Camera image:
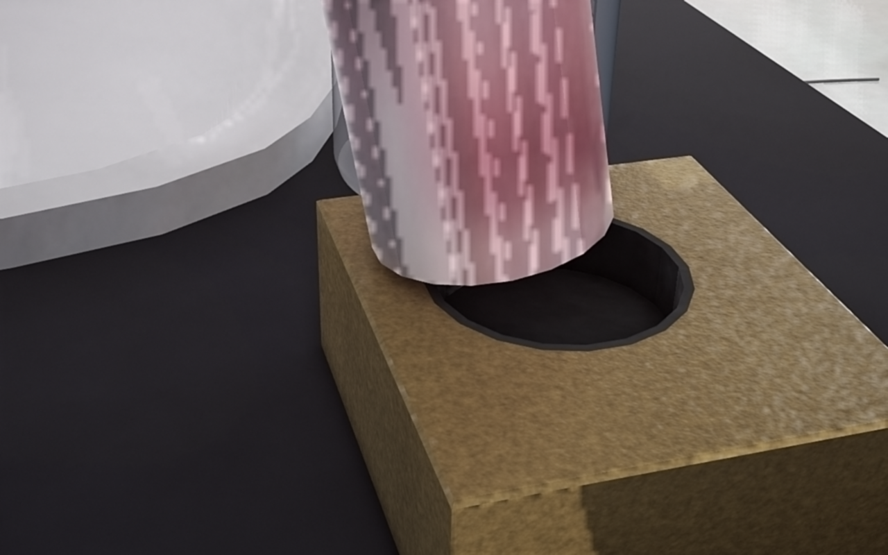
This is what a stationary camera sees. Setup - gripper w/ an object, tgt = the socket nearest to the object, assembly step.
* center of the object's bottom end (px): (491, 223)
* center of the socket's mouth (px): (557, 273)
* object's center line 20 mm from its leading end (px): (474, 112)
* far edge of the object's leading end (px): (498, 171)
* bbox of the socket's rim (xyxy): [432, 212, 683, 344]
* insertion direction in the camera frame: [-0.02, 0.85, 0.53]
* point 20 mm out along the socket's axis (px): (566, 164)
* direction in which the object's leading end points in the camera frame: [0.16, 0.86, 0.48]
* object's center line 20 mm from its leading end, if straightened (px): (496, 113)
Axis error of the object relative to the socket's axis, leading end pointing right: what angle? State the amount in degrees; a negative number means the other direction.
10
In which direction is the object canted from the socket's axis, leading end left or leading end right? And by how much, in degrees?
10° right
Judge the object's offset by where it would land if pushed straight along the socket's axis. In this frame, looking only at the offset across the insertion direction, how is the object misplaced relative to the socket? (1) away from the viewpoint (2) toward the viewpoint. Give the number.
1
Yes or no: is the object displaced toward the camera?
No
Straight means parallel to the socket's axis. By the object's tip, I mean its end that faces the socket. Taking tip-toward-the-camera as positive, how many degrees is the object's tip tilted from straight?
2 degrees
